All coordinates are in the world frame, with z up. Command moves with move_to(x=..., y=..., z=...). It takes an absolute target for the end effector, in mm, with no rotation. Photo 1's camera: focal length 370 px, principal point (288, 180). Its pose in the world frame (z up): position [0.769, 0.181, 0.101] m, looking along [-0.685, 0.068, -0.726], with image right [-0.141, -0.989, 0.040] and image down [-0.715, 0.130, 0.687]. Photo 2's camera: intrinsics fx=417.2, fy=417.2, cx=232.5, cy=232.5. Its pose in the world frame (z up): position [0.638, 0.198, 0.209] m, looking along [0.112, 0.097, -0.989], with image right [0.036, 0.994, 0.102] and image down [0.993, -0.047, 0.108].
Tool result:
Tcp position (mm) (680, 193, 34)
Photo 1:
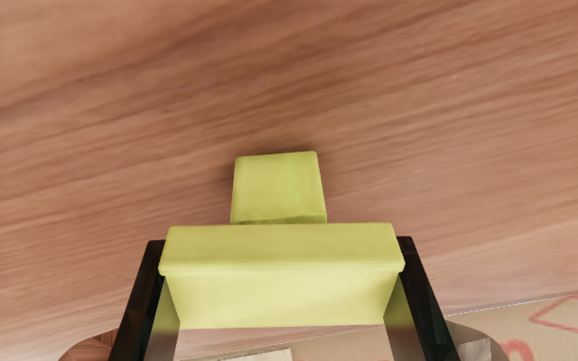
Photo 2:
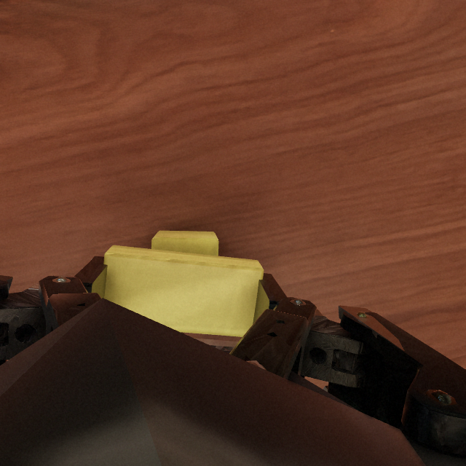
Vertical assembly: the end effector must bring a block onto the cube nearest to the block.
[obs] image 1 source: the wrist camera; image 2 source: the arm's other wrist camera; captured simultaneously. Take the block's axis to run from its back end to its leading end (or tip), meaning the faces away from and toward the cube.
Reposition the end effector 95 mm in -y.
move_to(x=680, y=98, z=34)
